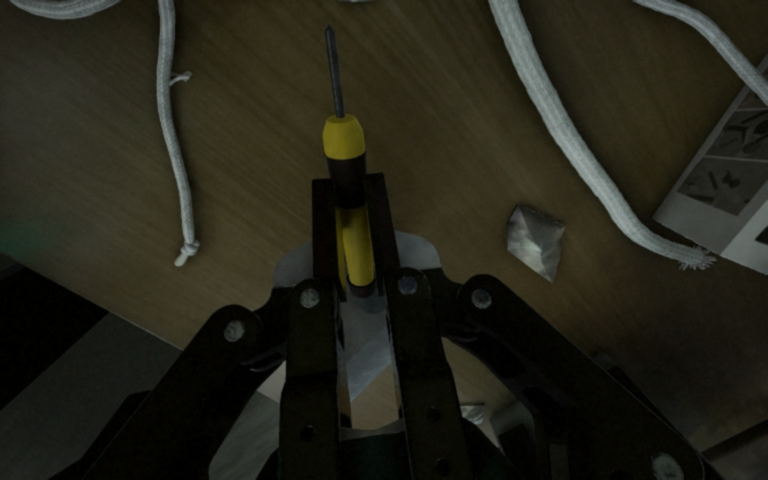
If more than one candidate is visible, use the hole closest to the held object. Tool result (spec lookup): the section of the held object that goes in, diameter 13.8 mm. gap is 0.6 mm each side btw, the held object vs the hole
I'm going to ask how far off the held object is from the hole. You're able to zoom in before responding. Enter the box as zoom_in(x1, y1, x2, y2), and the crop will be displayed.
zoom_in(310, 200, 450, 340)
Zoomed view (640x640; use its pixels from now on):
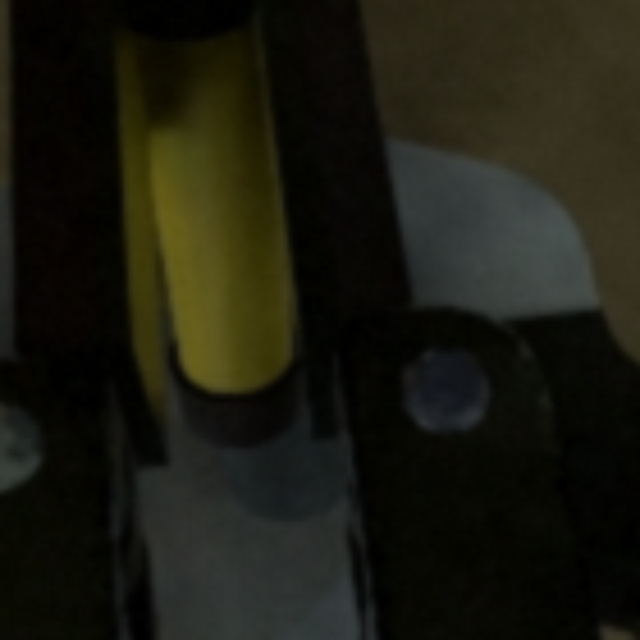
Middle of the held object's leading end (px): (244, 414)
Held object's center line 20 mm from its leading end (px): (226, 270)
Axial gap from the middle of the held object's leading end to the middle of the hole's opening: 7 mm
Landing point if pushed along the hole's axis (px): (255, 447)
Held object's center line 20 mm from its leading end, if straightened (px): (211, 306)

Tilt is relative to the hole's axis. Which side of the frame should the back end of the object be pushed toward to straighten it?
Left

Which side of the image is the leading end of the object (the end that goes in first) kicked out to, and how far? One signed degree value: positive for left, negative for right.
6°

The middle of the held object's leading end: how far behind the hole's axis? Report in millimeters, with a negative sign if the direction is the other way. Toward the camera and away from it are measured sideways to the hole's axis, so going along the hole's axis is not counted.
+2

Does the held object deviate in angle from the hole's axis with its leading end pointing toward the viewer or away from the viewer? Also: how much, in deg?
11° toward

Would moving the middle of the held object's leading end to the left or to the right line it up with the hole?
Right

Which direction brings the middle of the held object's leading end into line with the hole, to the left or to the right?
Right
